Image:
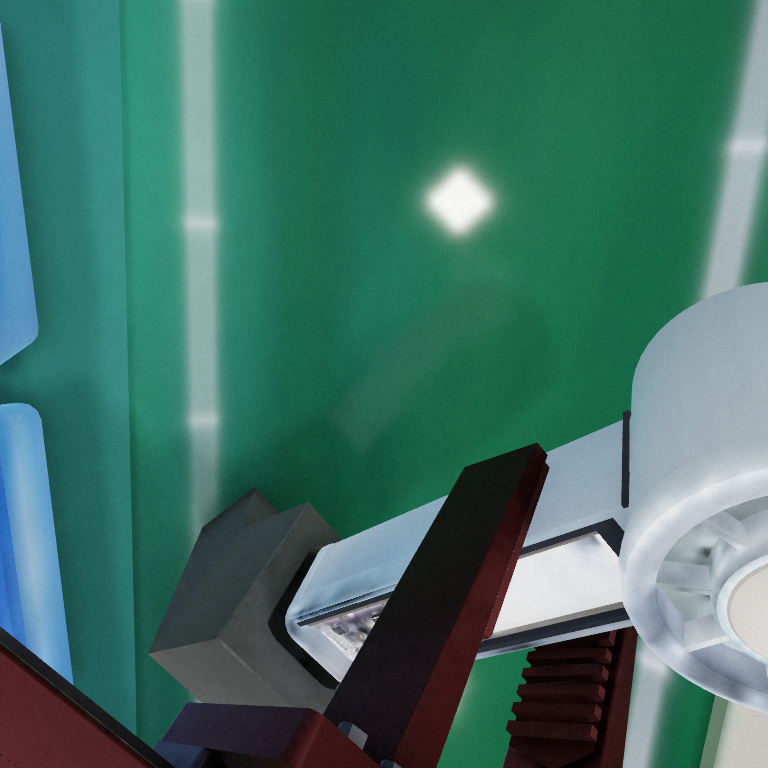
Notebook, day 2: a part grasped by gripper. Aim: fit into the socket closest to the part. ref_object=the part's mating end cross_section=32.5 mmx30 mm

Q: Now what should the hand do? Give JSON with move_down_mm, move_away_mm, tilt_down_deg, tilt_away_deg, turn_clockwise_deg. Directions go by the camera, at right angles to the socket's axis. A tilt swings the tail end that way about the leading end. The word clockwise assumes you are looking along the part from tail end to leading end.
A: {"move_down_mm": -0.3, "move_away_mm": -1.0, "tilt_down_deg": 4, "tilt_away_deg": -1, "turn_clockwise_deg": 1}
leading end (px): (336, 612)
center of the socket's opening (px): (324, 613)
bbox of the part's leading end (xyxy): [277, 538, 385, 693]
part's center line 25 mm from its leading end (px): (395, 592)
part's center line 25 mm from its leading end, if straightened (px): (395, 599)
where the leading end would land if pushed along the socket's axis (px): (327, 614)
